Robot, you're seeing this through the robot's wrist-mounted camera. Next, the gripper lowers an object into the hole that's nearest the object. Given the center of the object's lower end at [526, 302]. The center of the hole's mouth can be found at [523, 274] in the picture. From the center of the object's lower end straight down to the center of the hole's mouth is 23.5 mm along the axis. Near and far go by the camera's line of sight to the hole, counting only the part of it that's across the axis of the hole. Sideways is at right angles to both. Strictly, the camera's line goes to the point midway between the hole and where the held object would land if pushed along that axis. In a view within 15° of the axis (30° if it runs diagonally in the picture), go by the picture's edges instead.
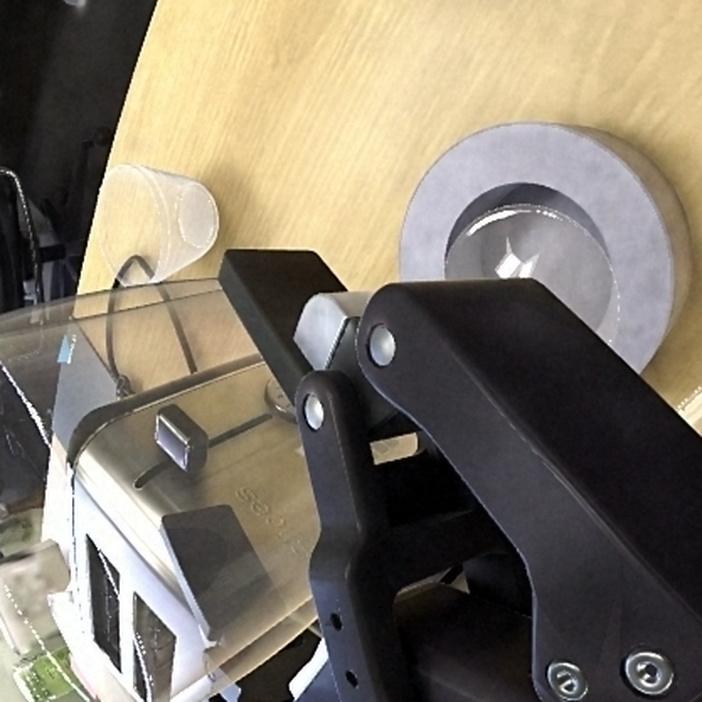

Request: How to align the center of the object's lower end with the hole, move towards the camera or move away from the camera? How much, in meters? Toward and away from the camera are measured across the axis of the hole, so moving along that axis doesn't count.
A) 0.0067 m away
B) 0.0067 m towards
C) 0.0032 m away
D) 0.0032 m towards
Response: A
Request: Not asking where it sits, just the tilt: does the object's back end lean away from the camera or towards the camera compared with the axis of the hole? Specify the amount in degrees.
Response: away, 1°
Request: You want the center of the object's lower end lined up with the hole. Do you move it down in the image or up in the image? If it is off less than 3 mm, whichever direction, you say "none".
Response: up
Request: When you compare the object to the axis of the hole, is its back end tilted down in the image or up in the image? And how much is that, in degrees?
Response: up, 1°
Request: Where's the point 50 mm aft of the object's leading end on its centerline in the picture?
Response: [466, 334]
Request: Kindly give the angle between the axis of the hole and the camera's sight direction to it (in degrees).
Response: 26°
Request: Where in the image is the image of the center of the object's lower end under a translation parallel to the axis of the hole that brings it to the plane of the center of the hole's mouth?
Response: [547, 290]
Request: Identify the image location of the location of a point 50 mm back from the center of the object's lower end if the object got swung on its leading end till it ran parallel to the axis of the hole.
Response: [469, 334]
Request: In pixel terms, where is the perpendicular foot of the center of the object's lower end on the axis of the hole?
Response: [501, 285]
